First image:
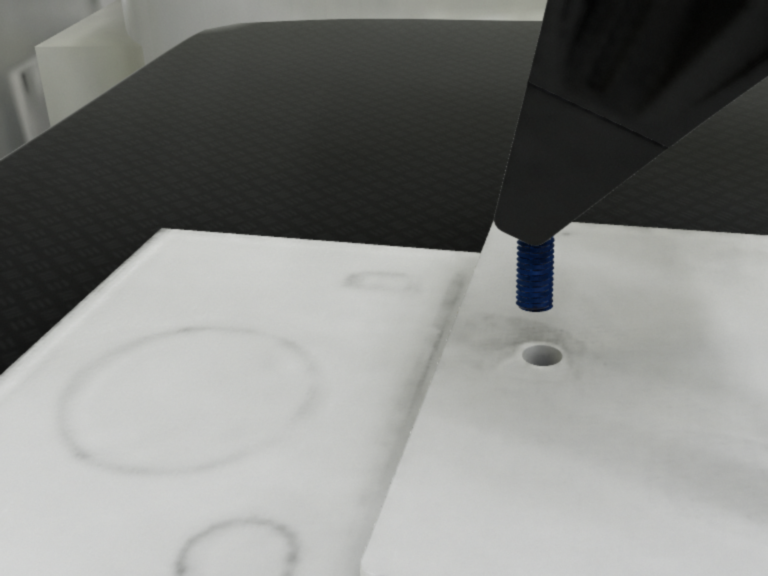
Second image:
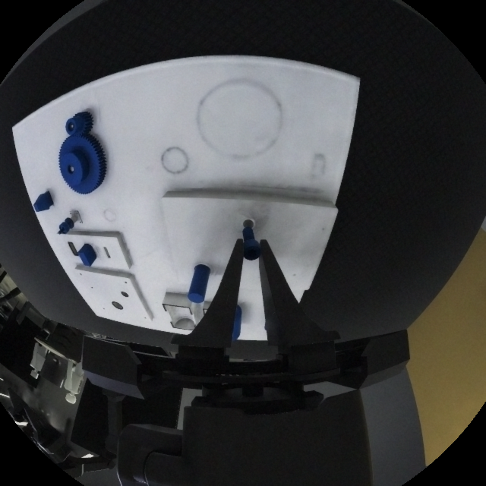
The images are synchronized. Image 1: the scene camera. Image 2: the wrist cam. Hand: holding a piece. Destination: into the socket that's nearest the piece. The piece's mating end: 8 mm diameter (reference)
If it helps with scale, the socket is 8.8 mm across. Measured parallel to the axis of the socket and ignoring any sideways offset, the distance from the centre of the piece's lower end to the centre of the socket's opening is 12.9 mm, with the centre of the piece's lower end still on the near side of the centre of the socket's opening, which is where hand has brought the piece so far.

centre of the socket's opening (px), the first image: (542, 354)
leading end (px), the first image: (534, 305)
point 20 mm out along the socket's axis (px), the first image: (545, 276)
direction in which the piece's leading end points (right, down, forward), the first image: [0.04, 0.94, 0.35]
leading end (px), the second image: (247, 230)
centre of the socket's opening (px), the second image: (248, 224)
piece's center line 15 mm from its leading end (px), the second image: (249, 242)
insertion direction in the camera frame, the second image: [0.03, -0.61, 0.79]
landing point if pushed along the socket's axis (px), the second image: (247, 222)
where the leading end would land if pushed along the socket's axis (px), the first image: (532, 355)
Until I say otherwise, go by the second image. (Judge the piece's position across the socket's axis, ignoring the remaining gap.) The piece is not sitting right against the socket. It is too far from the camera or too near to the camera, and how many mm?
Too near to the camera, by 2.1 mm.
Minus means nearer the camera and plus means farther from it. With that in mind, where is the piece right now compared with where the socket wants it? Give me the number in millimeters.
-2.1 mm
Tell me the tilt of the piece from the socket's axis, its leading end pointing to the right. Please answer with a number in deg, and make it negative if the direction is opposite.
-7
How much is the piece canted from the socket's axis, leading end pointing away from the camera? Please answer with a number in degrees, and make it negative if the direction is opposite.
1
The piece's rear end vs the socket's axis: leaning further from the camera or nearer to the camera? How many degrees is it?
1° nearer
